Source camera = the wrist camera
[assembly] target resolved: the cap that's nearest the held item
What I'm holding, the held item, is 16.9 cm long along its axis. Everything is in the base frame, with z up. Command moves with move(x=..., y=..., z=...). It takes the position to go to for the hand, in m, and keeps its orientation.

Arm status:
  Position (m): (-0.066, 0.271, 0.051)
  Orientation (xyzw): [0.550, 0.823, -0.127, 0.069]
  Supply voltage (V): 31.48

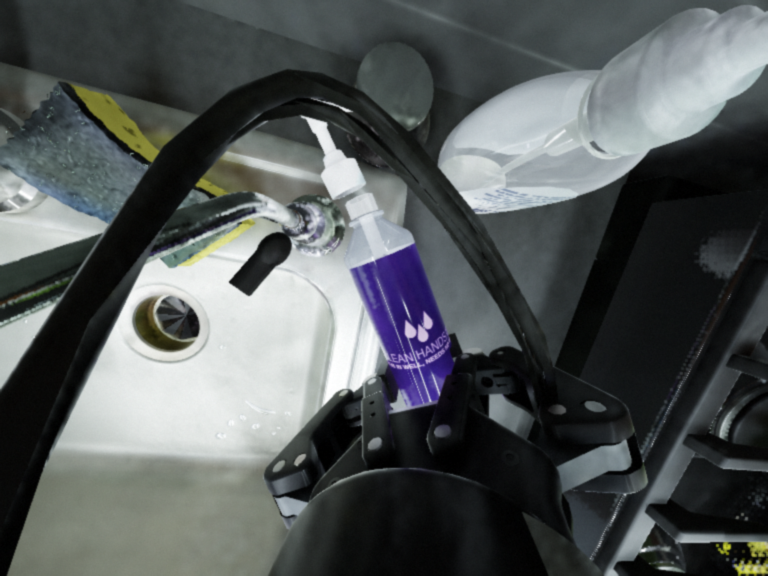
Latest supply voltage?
31.48 V
